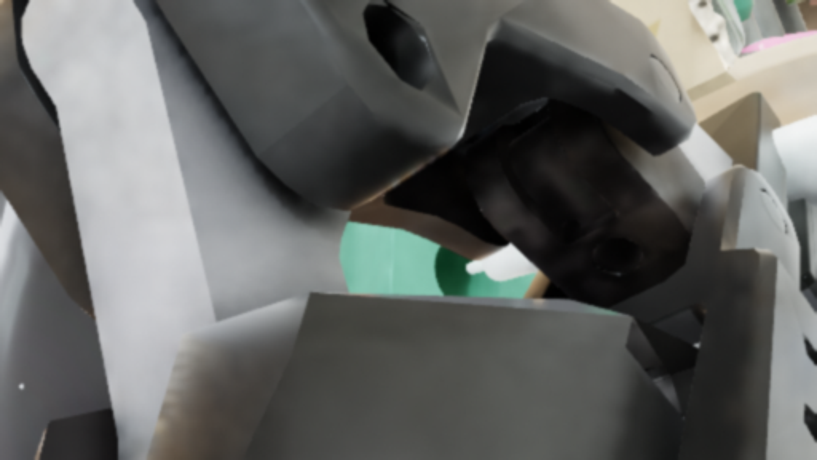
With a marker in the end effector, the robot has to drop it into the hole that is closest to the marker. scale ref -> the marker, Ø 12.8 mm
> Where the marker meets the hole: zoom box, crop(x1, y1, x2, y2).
crop(370, 180, 530, 340)
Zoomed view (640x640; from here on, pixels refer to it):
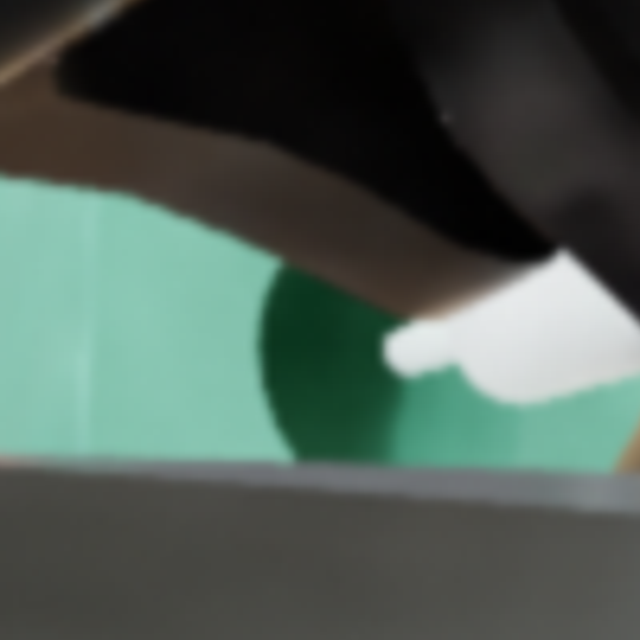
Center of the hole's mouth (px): (393, 370)
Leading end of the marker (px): (394, 356)
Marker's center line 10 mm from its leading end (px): (511, 320)
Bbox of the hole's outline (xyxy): [257, 216, 523, 528]
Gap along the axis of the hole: 0.005 m
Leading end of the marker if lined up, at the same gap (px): (454, 344)
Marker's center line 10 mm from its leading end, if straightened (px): (512, 304)
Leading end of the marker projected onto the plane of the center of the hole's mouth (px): (334, 382)
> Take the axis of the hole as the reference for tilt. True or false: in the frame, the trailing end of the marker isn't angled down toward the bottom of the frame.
False
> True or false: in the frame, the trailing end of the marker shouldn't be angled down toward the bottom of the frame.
True
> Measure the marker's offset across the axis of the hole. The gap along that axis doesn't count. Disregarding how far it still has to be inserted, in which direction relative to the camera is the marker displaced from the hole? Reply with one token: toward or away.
toward
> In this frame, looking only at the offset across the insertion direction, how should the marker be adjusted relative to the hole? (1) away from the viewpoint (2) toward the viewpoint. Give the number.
1
